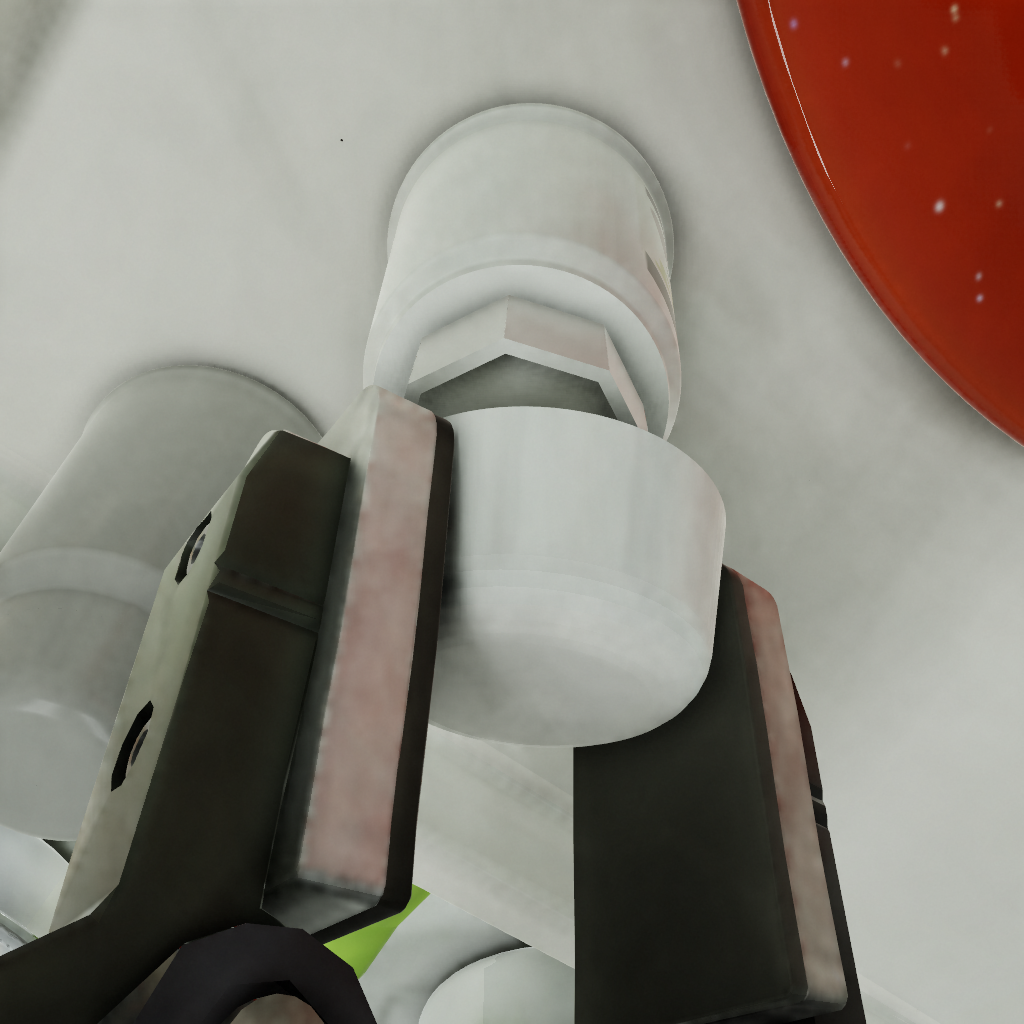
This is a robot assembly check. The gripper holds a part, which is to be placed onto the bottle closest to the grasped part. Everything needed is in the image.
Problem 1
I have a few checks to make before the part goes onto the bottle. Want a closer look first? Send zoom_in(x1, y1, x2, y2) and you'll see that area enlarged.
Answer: zoom_in(320, 310, 880, 870)
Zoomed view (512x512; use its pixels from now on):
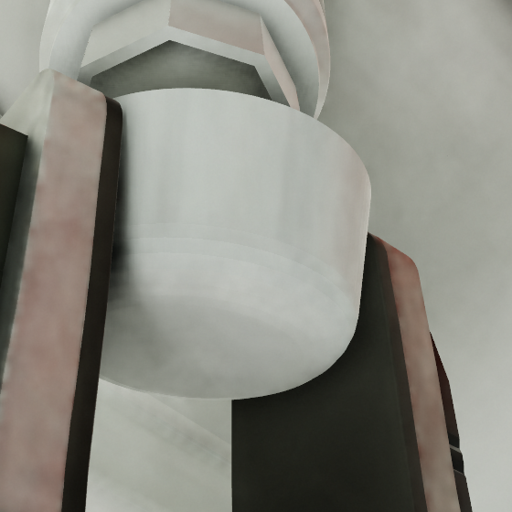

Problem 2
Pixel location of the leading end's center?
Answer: (201, 198)

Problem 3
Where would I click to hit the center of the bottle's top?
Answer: (179, 141)

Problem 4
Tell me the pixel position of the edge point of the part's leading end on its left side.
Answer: (36, 185)

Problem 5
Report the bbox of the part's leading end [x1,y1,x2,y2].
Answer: [36, 88, 370, 277]

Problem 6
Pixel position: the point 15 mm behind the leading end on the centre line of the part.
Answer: (188, 341)

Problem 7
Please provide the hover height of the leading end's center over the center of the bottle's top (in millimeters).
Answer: 10.5 mm

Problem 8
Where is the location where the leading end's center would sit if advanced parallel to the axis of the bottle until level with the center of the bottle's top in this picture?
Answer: (202, 143)

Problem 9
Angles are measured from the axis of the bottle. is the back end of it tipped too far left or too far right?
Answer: left

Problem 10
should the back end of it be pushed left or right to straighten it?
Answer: right

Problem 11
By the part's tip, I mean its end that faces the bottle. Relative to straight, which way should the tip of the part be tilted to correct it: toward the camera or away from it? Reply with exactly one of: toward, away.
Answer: away

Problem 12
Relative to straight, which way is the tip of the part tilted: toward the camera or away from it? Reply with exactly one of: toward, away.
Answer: toward

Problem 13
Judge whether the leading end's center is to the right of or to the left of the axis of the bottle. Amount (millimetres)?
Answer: right, 2.4 mm

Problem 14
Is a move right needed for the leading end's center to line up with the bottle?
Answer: no

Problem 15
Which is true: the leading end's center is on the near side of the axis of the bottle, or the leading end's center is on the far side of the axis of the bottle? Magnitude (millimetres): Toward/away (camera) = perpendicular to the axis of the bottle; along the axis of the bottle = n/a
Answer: far side, 0.1 mm
